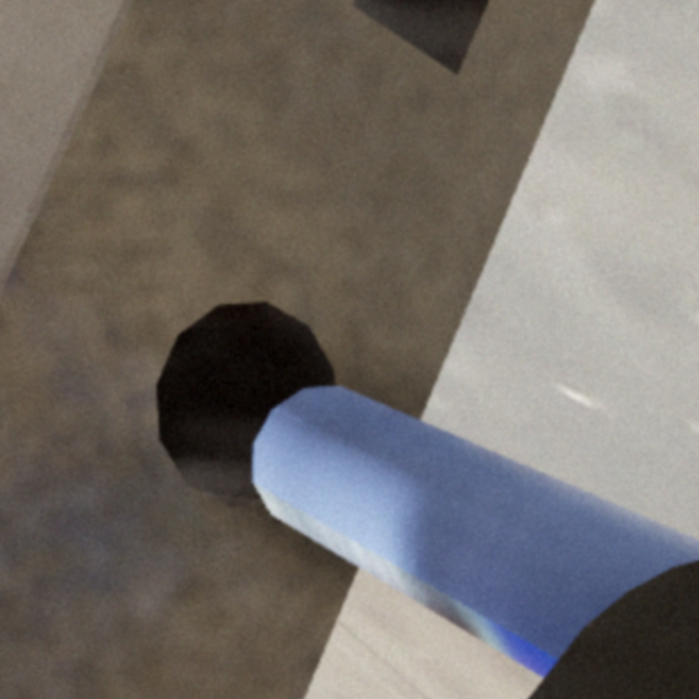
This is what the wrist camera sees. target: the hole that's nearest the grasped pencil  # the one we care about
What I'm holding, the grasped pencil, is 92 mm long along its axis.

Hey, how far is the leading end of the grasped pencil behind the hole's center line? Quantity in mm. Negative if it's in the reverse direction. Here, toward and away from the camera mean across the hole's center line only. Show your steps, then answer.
Leading end at (321, 458), hole at (248, 404)
Gap along the axis ≈ 8.6 mm
Pushed straight in, it lands at (249, 452)
Its miss has a component of 3.5 px away from the viewer
Scale that way ≈ 14.97 px/mm
Offset = 3.5 / 14.97 = 0.2 mm
So: 0.2
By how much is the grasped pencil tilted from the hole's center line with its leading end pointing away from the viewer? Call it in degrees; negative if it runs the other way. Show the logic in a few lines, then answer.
Leading end at (321, 458)
30 mm back along its center line: (581, 591)
If it were straight, that would be at (656, 487)
The difference has a component of 59.5 px toward the viewer
At about 18.1 px/mm, that's 59.5 / 18.1 = 3.3 mm
Its tail end leans asin(3.3 / 30) = 6° that way, so its leading end points away from the viewer
So: 6
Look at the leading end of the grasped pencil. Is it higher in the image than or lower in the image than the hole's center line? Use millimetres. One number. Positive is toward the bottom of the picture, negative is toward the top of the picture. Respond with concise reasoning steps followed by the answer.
Leading end at (321, 458), hole at (248, 404)
Gap along the axis ≈ 8.6 mm
Pushed straight in, it lands at (249, 452)
Its miss has a component of 47.8 px toward the bottom of the picture
Scale that way ≈ 16.94 px/mm
Offset = 47.8 / 16.94 = 2.8 mm
So: 2.8
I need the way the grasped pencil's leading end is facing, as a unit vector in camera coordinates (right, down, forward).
[-0.39, -0.21, 0.90]
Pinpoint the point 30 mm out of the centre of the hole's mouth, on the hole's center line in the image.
(544, 418)
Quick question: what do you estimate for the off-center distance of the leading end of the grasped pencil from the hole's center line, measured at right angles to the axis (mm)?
2.8
